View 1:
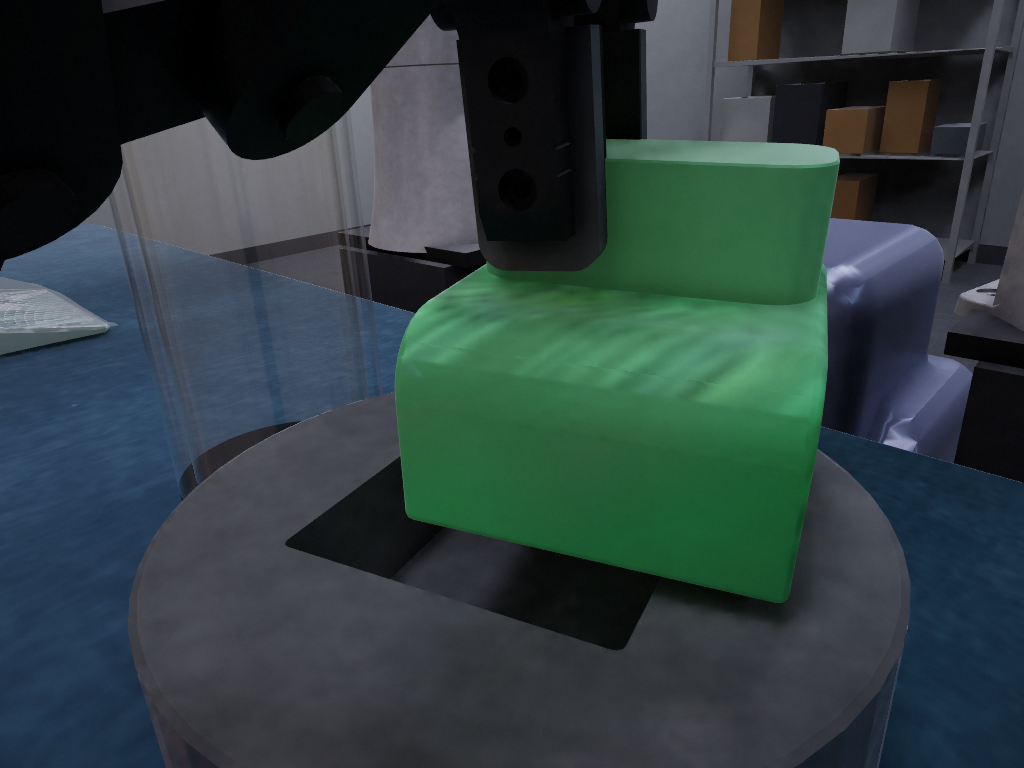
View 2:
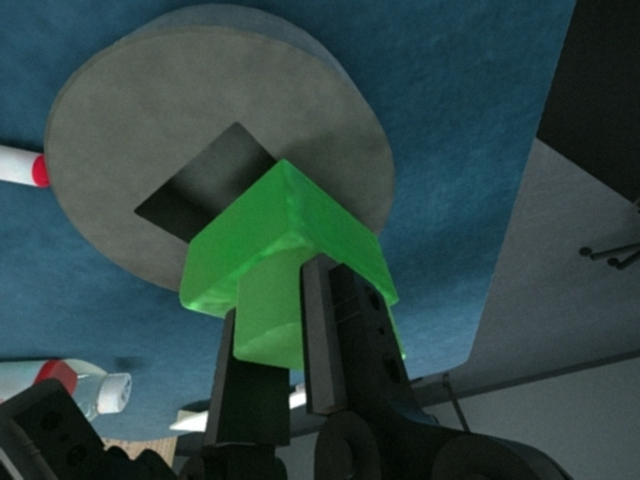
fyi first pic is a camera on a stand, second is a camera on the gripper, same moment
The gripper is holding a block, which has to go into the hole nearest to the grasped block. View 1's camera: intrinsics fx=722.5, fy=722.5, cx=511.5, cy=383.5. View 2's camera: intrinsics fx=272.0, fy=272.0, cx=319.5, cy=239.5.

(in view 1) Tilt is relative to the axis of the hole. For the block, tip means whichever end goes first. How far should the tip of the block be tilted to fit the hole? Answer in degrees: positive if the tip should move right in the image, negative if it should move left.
+2°
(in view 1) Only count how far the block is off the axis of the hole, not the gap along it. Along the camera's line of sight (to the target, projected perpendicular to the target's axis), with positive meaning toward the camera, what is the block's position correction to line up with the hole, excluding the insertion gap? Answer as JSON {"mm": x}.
{"mm": 2.4}
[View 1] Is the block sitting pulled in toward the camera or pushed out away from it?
Pushed out away from the camera, 2.4 mm.
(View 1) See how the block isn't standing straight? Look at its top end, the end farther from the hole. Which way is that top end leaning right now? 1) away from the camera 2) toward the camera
2
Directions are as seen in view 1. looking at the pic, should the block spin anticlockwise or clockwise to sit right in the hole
clockwise
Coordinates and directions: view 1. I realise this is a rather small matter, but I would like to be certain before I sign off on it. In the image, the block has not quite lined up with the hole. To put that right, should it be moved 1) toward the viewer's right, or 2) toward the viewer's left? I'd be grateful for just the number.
2
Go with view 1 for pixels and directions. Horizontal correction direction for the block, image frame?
left
